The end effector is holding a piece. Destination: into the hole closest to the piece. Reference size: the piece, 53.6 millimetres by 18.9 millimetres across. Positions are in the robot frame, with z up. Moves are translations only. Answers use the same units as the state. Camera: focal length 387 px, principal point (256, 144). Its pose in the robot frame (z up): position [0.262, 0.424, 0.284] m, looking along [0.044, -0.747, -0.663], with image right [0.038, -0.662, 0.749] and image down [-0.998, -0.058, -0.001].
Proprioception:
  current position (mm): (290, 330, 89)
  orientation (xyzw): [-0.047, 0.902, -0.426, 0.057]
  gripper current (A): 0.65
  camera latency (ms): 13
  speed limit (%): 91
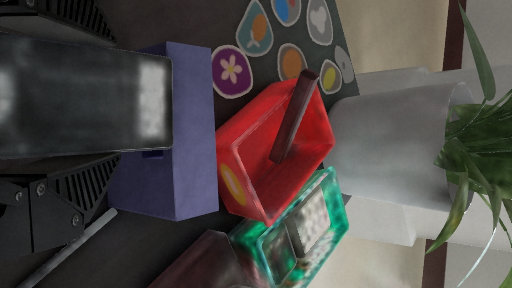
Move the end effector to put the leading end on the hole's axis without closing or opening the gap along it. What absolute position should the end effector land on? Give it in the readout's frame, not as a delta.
(285, 329, 64)
